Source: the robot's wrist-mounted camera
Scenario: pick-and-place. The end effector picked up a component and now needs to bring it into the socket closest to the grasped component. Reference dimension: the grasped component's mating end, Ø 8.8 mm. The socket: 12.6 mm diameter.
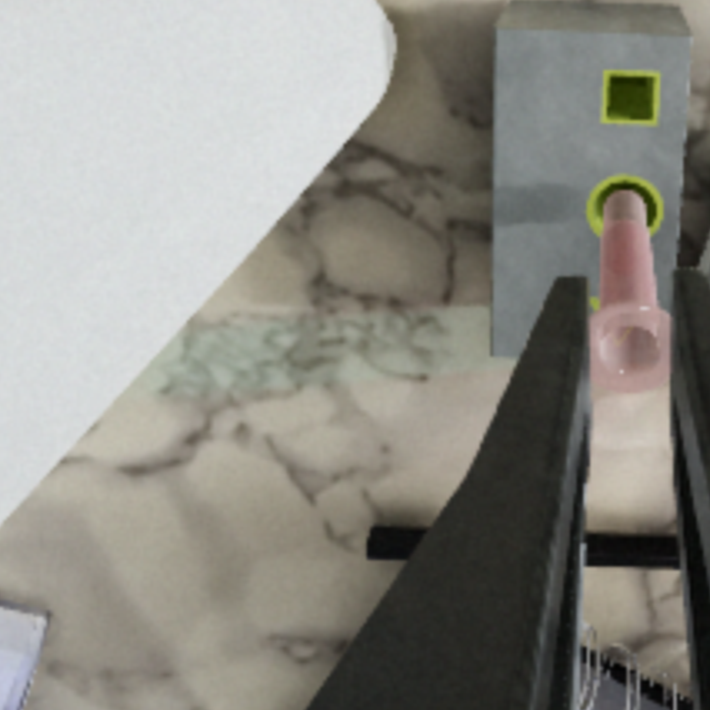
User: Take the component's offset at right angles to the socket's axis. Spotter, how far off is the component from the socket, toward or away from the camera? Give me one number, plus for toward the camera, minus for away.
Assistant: +3.3 mm
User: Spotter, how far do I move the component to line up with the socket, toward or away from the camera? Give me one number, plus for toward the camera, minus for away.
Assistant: -3.3 mm
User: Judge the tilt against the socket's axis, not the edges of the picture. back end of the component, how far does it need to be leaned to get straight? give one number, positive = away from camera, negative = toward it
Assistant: -4°
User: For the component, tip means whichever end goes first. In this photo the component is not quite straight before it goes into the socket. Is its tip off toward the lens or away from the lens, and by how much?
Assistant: Toward the lens, 4°
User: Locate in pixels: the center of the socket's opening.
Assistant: (624, 210)
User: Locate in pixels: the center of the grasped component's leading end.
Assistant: (624, 208)
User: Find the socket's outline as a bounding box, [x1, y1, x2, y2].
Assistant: [593, 181, 656, 239]
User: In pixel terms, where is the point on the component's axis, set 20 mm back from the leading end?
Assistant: (627, 285)
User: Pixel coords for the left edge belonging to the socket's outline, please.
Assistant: (592, 211)
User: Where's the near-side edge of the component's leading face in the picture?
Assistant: (623, 190)
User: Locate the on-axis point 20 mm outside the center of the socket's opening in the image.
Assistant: (627, 277)
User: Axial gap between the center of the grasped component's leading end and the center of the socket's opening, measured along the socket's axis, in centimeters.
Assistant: 0.46 cm
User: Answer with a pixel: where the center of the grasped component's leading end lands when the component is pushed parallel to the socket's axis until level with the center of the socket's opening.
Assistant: (623, 195)
